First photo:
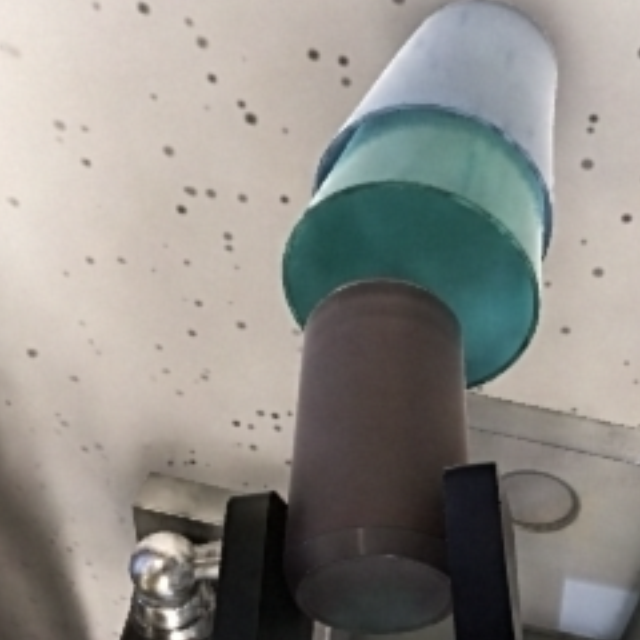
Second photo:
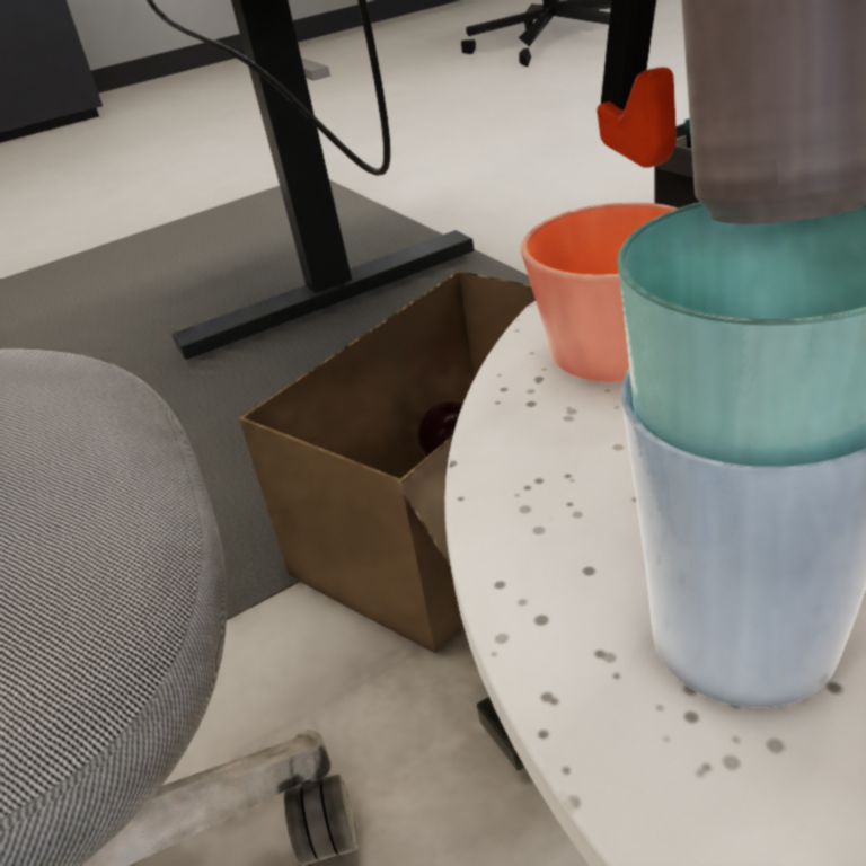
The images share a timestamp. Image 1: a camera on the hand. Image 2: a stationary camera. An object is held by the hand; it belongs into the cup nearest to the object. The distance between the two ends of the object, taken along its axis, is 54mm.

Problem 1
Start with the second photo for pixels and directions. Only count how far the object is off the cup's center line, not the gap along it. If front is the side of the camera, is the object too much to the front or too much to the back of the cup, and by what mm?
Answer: Too much to the front, 1.1 mm.

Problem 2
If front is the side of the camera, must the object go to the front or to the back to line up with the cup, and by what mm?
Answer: To the back, 1.1 mm.

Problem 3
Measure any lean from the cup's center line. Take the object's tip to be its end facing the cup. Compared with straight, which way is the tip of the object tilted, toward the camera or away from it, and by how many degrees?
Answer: Toward the camera, 12°

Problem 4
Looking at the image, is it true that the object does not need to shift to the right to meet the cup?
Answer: Yes

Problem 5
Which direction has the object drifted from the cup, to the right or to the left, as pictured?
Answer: It has drifted to the right.

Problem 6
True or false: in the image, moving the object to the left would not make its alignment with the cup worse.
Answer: True

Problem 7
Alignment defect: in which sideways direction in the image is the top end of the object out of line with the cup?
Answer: Left
